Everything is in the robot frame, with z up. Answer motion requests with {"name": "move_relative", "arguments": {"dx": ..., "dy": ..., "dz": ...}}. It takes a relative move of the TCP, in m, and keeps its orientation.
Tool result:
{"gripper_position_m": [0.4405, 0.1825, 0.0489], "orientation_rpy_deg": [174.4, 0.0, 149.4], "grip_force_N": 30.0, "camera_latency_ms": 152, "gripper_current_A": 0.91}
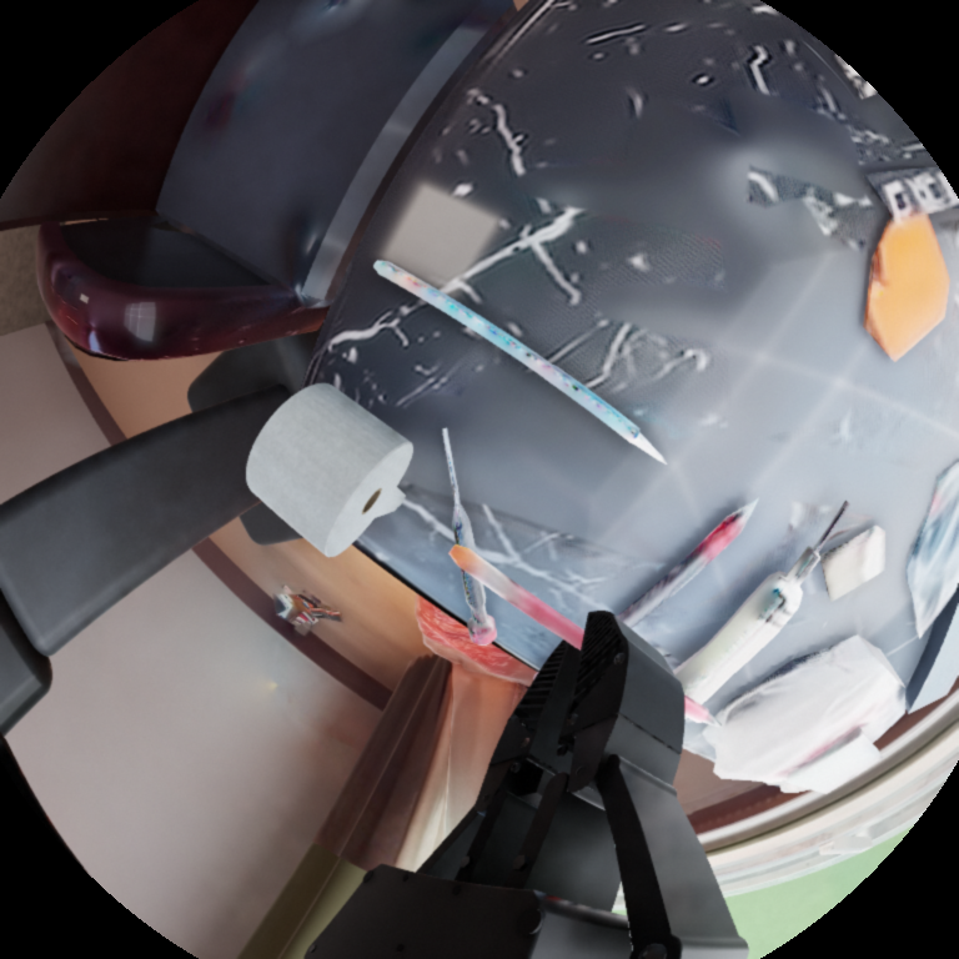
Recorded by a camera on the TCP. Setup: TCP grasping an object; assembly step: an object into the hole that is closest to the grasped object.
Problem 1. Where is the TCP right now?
[0.4405, 0.1825, 0.0489]
